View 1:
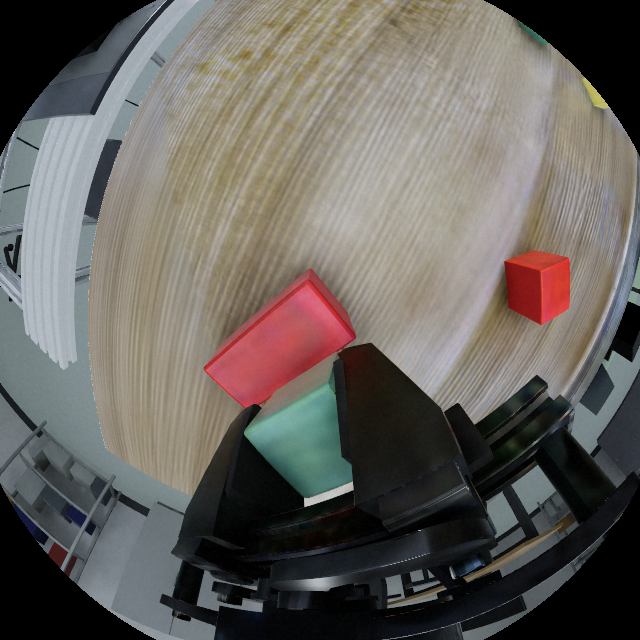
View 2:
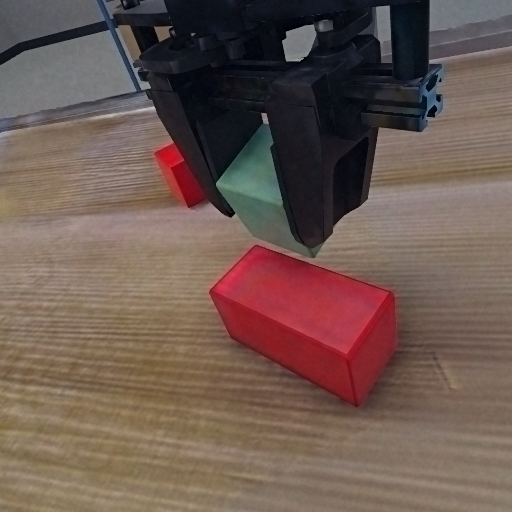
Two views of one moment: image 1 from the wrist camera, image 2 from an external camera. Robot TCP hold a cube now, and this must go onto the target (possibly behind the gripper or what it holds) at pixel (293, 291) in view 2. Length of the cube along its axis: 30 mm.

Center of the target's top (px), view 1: (272, 356)
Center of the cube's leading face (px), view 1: (328, 402)
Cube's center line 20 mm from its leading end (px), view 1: (320, 431)
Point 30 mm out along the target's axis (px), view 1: (257, 405)
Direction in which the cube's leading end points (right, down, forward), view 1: [0.14, -0.13, 0.98]
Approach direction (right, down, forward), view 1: [-0.01, -0.34, 0.94]
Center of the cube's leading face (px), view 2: (302, 217)
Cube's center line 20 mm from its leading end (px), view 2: (282, 181)
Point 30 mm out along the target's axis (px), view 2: (274, 224)
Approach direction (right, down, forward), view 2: [0.25, 0.72, 0.64]
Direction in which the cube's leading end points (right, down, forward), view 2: [0.41, 0.54, 0.74]
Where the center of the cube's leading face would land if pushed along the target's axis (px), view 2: (308, 243)
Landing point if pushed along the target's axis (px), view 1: (327, 382)

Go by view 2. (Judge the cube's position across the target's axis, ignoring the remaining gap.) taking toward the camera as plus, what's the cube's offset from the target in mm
-22.6 mm

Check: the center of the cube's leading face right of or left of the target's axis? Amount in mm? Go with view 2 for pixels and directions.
9.5 mm right

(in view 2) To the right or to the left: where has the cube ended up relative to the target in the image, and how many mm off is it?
To the right, 9.5 mm

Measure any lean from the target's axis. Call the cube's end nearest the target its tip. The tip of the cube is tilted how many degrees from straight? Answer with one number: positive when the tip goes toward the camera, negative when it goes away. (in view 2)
-11°

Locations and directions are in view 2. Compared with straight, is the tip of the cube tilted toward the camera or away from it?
The tip is tilted 11° away from the camera.

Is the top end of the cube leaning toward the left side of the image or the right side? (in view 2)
Left side

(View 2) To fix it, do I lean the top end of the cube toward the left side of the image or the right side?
Right side

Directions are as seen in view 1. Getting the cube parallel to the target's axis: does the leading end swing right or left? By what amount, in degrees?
10 deg left

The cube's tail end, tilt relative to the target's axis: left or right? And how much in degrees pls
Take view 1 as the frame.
10 deg left
